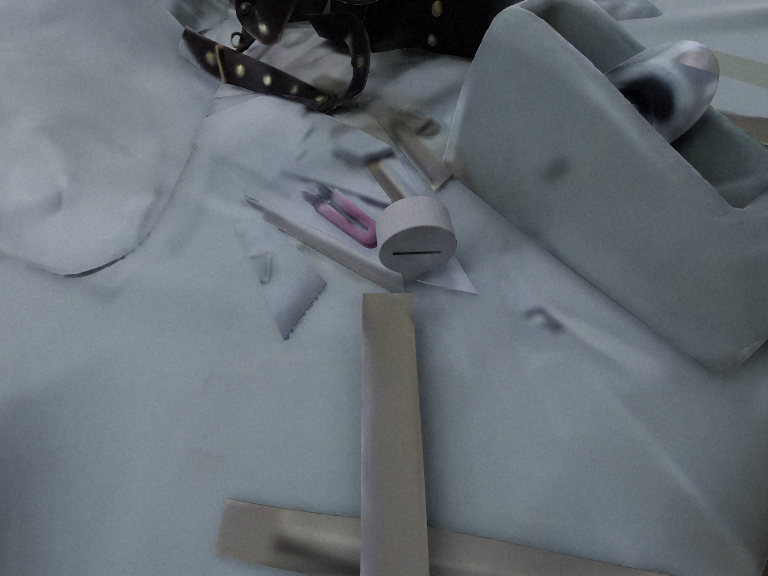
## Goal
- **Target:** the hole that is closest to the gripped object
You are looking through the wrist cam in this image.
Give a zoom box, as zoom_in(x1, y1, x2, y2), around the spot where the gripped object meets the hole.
zoom_in(160, 150, 550, 540)
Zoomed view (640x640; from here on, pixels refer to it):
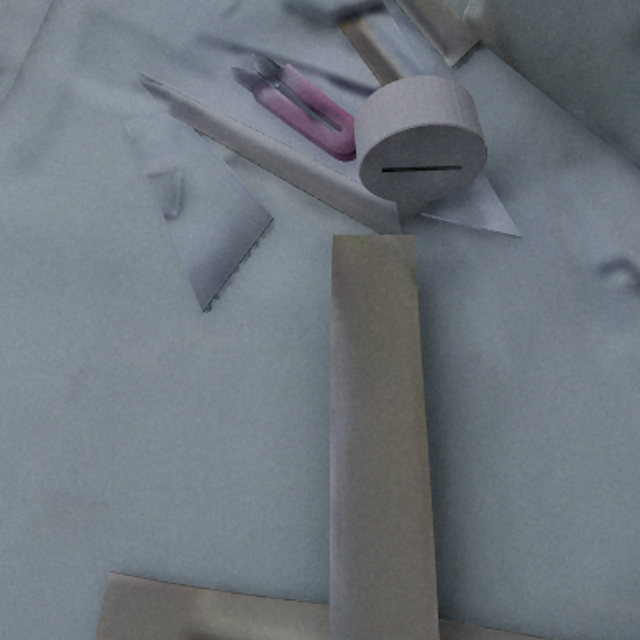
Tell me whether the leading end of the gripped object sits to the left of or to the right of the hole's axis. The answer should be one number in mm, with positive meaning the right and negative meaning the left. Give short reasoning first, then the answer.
Leading end at (373, 234), hole at (422, 168)
Gap along the axis ≈ 23.2 mm
Pushed straight in, it lands at (368, 177)
Its miss has a component of 55.1 px to the left
Scale that way ≈ 2.8 px/mm
Offset = 55.1 / 2.8 = 19.7 mm
So: -19.7
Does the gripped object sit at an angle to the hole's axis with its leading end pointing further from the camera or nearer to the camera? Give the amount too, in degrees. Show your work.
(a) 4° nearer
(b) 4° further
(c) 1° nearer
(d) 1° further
If it were straight, the gripped object would be seen about 62° from end-on
It's seen about 66° from end-on
Its tail end leans 66 - 62 = 4° further from the camera, so its leading end points nearer to the camera
So: a
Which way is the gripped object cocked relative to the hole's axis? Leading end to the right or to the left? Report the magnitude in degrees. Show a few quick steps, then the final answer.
Leading end at (373, 234)
50 mm back along its center line: (379, 395)
If it were straight, that would be at (389, 393)
The difference has a component of 11.9 px to the left
At about 3.55 px/mm, that's 11.9 / 3.55 = 3.4 mm
Its tail end leans asin(3.4 / 50) = 4° that way, so its leading end points to the right
So: 4° right
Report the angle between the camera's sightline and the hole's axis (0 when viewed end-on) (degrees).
55
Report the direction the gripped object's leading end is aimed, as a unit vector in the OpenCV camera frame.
[-0.02, -0.91, 0.42]
